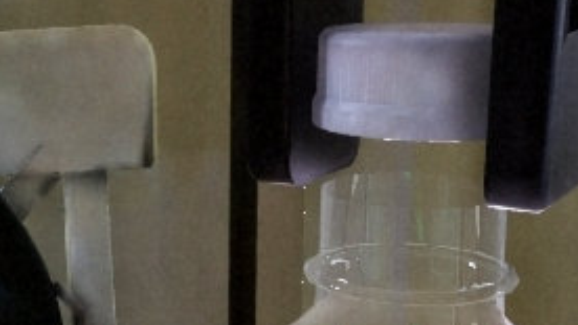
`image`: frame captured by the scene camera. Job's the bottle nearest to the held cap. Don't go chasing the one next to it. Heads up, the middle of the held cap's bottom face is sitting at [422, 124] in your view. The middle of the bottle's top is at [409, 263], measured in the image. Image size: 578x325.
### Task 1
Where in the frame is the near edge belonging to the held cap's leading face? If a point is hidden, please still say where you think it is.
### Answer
[422, 141]
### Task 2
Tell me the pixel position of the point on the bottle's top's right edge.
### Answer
[520, 268]
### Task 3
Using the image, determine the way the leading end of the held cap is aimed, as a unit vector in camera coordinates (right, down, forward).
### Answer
[0.01, 0.97, 0.25]
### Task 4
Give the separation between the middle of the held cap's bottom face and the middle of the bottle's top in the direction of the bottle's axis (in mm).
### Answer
18 mm
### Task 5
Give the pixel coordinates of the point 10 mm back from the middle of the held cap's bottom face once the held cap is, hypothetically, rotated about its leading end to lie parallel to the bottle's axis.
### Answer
[426, 45]
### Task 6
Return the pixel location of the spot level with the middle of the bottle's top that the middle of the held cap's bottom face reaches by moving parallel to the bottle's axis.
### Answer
[416, 259]
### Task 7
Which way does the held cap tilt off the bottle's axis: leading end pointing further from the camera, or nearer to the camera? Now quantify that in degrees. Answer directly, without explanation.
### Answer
0°
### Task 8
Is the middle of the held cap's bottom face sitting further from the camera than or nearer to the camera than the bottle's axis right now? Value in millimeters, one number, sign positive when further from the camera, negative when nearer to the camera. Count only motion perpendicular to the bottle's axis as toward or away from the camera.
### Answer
2
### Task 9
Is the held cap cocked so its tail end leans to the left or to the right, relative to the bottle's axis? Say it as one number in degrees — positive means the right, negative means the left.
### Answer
0
